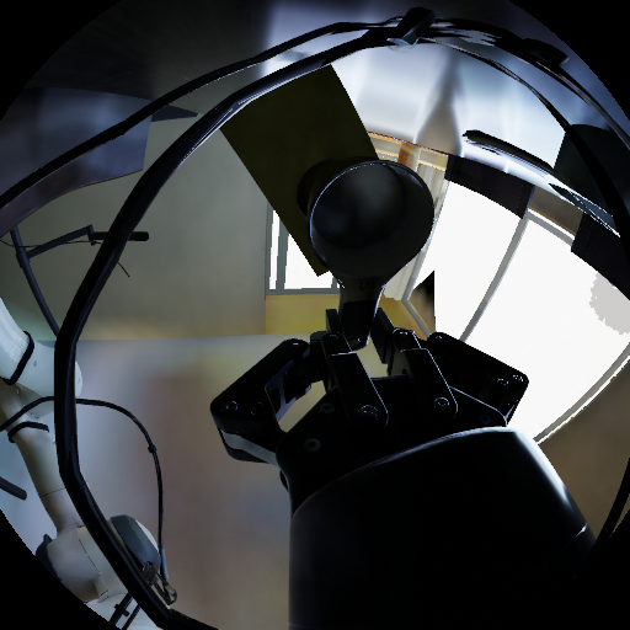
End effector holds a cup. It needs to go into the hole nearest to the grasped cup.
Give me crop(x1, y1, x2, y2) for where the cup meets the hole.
crop(270, 80, 480, 290)
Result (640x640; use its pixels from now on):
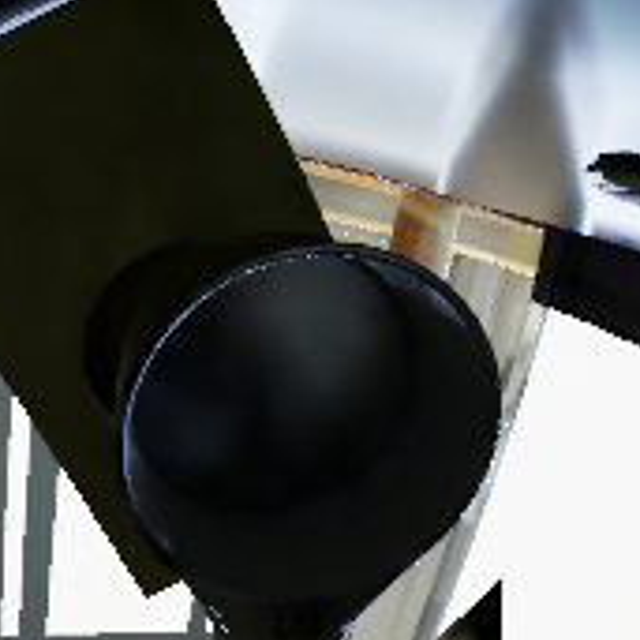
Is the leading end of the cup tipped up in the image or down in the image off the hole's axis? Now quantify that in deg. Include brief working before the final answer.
Leading end at (272,379)
20 mm back along its center line: (306,424)
If it were straight, that would be at (306,414)
The difference has a component of 10.9 px down in the image
At about 5.76 px/mm, that's 10.9 / 5.76 = 1.9 mm
Its back end leans asin(1.9 / 20) = 5° that way, so its leading end points up in the image
Final answer: 5 degrees up
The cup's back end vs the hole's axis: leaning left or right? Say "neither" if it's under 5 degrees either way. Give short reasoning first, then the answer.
Leading end at (272,379)
20 mm back along its center line: (306,424)
If it were straight, that would be at (306,414)
The difference has a component of 1.0 px right
At about 5.85 px/mm, that's 1.0 / 5.85 = 0.2 mm
Its back end leans asin(0.2 / 20) = 1° that way, so its leading end points left
Final answer: neither
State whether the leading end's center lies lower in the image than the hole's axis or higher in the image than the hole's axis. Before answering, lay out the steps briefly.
Leading end at (272,379), hole at (202,353)
Gap along the axis ≈ 66.3 mm
Pushed straight in, it lands at (201,310)
Its miss has a component of 43.5 px up in the image
Scale that way ≈ 3.6 px/mm
Offset = 43.5 / 3.6 = 12.1 mm
Final answer: Higher
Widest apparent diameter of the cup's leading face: 303 px
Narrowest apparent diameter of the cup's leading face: 271 px
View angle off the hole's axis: 18 degrees
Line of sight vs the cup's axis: 27 degrees
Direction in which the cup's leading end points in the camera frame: [-0.13, -0.72, 0.69]
